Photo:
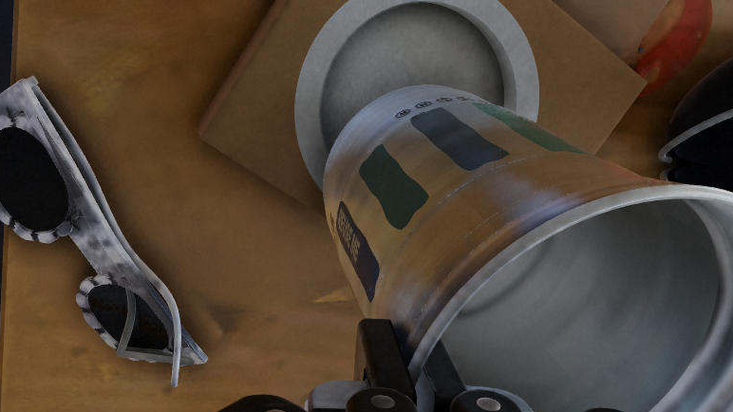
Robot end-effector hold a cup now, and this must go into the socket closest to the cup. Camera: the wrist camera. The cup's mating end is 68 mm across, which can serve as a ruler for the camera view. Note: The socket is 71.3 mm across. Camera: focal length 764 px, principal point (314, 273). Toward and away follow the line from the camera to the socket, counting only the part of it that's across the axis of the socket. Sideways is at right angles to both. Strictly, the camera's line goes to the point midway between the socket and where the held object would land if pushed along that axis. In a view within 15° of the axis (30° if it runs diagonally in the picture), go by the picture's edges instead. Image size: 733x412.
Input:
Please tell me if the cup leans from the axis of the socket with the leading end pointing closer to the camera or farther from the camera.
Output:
Closer
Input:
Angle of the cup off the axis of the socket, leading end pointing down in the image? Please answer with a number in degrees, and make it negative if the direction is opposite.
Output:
-8
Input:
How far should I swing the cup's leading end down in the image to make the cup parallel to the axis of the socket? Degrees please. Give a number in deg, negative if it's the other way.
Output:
8
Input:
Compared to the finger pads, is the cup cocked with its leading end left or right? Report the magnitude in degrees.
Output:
Left, 11°
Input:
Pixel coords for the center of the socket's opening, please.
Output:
(420, 110)
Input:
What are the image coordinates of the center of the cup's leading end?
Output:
(413, 176)
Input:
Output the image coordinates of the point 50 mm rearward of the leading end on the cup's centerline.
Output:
(471, 242)
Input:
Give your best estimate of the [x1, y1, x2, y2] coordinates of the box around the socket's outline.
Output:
[320, 1, 516, 209]
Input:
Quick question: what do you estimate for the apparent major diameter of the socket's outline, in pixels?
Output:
212 px
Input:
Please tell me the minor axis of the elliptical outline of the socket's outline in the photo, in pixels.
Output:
193 px
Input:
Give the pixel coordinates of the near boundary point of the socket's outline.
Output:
(331, 62)
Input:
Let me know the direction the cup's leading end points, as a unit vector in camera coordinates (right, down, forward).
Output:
[-0.23, -0.49, 0.84]
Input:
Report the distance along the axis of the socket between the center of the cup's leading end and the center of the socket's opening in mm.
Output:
7.2 mm
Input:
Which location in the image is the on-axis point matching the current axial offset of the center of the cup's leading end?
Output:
(426, 112)
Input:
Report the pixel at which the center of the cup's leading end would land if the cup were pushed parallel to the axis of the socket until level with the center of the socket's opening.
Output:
(407, 172)
